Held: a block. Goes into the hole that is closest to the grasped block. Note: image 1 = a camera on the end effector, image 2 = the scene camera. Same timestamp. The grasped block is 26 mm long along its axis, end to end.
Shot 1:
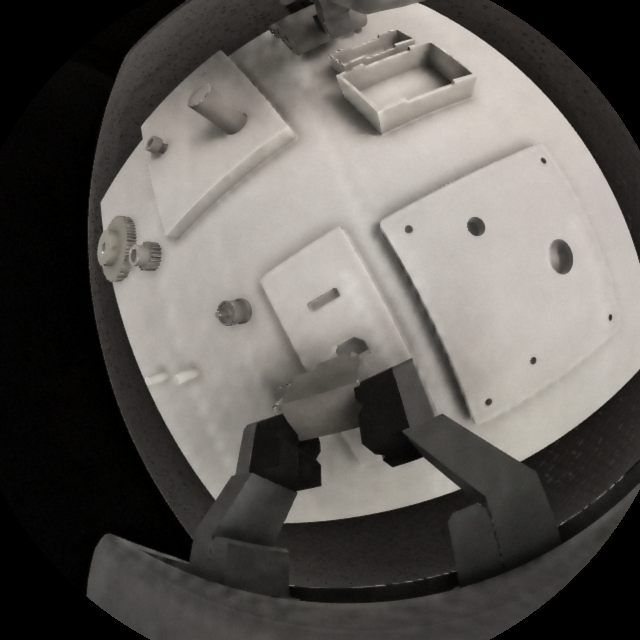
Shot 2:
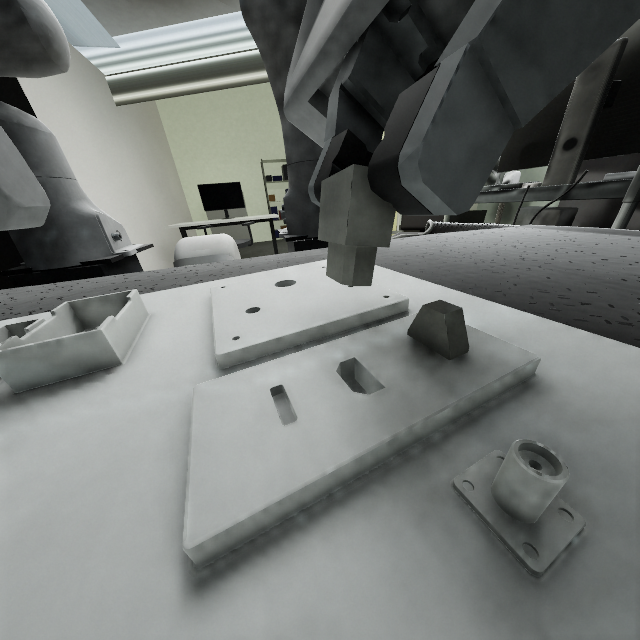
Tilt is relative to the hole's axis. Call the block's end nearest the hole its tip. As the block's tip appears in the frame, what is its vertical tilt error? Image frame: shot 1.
Tip tilted up
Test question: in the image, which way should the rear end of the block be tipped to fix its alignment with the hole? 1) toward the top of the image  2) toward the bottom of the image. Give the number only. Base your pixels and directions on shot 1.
1
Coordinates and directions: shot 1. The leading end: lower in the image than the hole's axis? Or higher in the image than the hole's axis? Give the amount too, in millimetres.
2.8 mm higher
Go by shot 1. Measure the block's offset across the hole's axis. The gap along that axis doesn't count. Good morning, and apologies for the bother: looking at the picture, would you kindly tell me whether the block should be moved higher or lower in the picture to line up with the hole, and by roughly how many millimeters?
Lower, by 2.8 mm
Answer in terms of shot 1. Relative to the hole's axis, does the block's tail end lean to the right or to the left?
right
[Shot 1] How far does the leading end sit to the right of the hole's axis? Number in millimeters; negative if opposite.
3.5
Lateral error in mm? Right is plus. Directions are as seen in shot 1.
3.5 mm
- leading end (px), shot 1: (338, 368)
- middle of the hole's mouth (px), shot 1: (348, 351)
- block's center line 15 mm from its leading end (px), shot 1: (332, 391)
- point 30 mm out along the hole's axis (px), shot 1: (331, 371)
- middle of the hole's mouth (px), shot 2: (356, 375)
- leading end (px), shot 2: (345, 279)
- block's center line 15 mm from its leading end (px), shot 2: (351, 225)
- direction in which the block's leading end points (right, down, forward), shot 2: [-0.07, 0.93, 0.36]
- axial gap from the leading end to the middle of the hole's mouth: 34.0 mm
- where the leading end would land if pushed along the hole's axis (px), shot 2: (348, 368)
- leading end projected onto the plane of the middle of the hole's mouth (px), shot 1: (355, 346)
